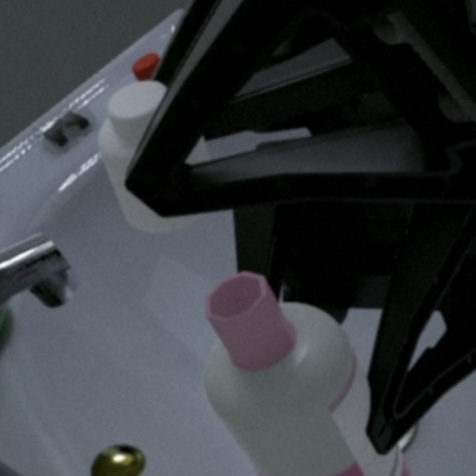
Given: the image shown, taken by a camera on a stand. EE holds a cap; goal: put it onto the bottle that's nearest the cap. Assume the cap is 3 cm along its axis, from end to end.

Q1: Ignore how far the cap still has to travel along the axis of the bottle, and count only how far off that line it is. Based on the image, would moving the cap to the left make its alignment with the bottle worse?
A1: Yes
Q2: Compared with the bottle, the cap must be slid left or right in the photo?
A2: Right
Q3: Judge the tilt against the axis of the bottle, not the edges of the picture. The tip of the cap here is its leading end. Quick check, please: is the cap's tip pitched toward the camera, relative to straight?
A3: No
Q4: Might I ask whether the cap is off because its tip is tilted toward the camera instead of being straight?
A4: No
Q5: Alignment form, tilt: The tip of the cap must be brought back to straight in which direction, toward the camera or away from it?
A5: The tip must be brought back 10° toward the camera.
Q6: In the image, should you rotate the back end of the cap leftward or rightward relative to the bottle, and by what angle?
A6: Leftward, 9°
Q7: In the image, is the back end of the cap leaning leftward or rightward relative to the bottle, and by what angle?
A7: Rightward, 9°
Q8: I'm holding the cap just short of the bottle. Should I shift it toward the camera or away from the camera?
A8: I should shift it toward the camera.
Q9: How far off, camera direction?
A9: 4.9 mm too far from the camera.
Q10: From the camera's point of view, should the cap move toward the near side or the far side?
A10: Toward the near side.
